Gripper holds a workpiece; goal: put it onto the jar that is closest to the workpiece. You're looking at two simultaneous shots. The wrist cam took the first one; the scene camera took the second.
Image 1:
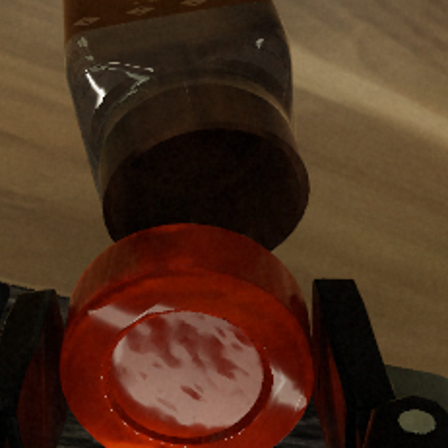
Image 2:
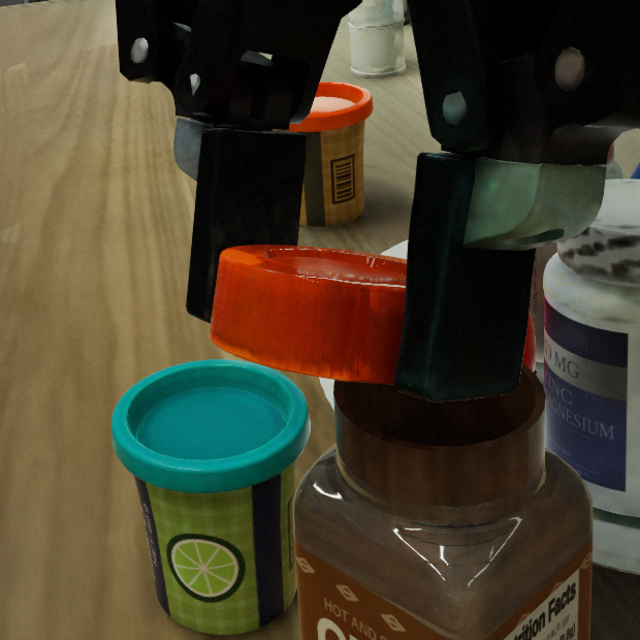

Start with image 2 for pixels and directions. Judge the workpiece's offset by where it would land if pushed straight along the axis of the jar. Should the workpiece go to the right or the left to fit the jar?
It should go to the right.
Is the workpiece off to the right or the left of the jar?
It's off to the left.
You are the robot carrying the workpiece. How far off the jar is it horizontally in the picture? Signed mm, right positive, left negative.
-17.3 mm
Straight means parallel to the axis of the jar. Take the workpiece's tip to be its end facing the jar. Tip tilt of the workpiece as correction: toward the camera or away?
As correction, the tip should be tilted 19° away from the camera.
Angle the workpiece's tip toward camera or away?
away
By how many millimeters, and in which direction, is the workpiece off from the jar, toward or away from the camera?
8.9 mm toward the camera
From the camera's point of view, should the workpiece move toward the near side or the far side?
Toward the far side.
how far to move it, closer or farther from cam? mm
farther, 8.9 mm
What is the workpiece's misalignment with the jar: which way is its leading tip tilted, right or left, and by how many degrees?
Left, 8 degrees
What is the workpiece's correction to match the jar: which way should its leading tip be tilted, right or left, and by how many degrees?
Right, 8 degrees
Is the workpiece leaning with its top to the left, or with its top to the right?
Top to the right
